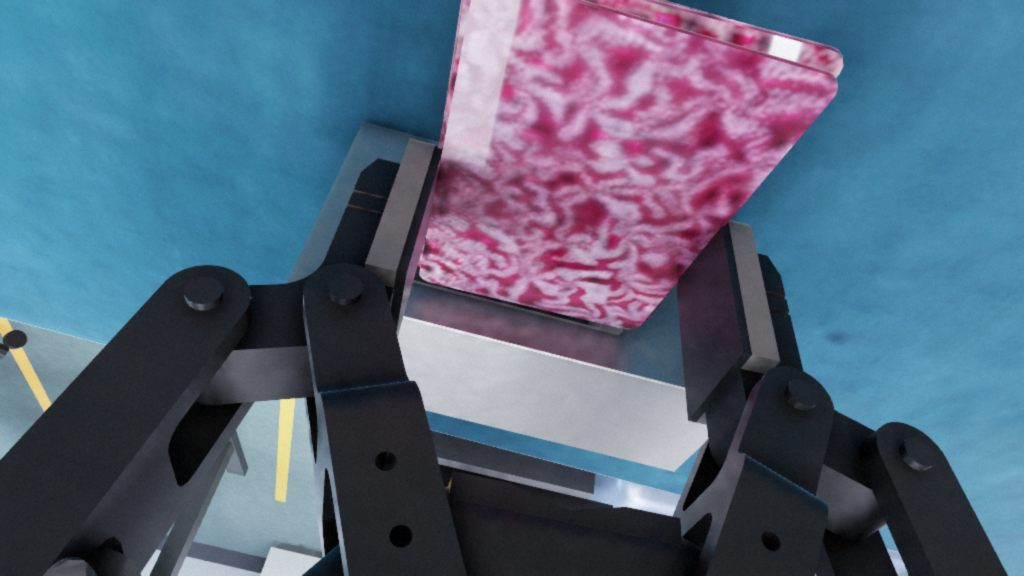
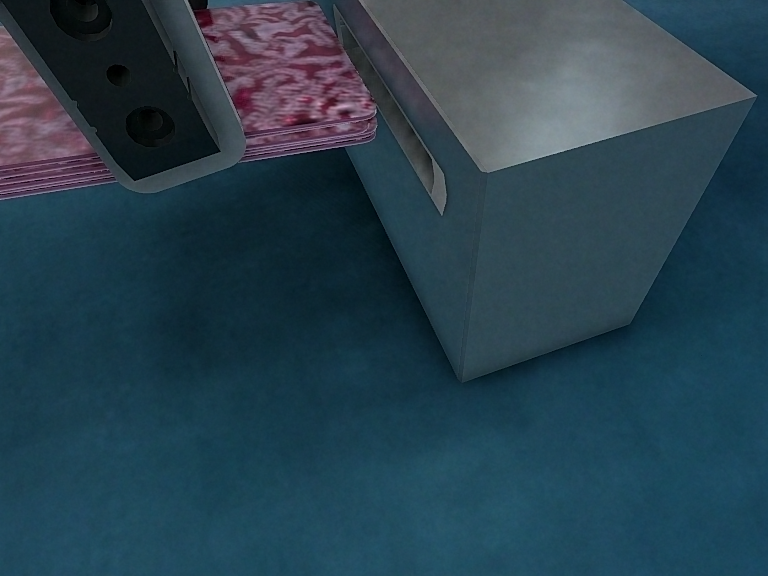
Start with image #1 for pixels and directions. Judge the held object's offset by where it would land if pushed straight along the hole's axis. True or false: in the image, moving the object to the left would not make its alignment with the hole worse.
True
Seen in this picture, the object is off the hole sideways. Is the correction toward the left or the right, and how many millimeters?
Toward the left, 10.8 mm
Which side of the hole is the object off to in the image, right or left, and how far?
Right, 10.8 mm
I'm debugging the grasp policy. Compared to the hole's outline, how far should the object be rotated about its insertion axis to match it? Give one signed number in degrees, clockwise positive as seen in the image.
2.4°
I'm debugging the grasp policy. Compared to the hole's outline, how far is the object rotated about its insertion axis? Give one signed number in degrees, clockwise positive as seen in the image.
-2.4°
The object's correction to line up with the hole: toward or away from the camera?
Away
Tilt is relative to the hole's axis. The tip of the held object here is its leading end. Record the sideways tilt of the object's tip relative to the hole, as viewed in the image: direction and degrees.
Left, 1.8°
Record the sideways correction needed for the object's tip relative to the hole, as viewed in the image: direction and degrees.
Right, 1.8°
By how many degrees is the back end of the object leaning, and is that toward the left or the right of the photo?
1.8°, toward the right.
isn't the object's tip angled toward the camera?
no
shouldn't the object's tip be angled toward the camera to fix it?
yes
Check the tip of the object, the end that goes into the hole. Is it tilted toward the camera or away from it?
Away from it
